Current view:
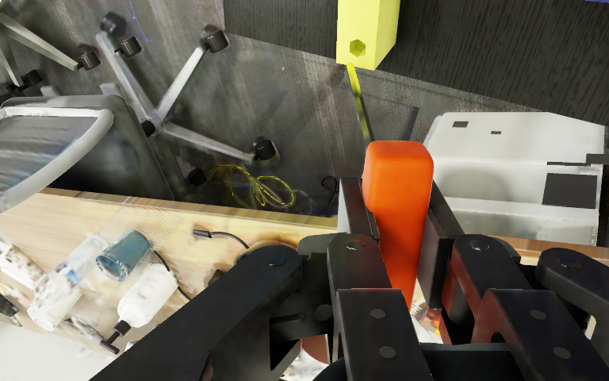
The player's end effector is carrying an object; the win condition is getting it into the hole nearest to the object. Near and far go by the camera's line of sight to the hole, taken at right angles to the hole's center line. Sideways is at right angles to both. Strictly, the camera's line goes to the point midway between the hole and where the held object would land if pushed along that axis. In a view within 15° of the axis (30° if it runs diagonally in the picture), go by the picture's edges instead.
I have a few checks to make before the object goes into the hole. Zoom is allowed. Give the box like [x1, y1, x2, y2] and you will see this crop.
[300, 0, 400, 100]
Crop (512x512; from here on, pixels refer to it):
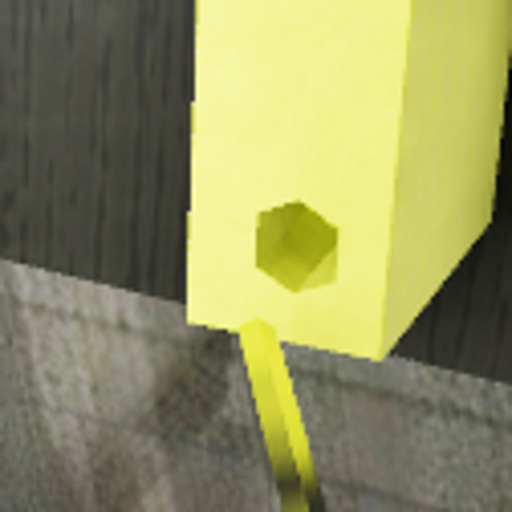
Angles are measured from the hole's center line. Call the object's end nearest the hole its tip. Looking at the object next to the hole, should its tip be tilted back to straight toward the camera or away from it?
Its tip should be tilted back toward the camera.
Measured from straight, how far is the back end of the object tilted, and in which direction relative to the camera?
21.4°, toward the camera
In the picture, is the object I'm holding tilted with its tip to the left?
Yes
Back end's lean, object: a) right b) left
a
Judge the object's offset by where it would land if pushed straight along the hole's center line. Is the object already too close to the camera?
No
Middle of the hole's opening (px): (296, 247)
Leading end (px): (255, 335)
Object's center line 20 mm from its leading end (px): (268, 399)
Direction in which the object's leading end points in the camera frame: [0.00, -0.53, 0.85]
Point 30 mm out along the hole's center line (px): (190, 365)
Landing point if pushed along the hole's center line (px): (274, 313)
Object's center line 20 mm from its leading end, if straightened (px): (184, 415)
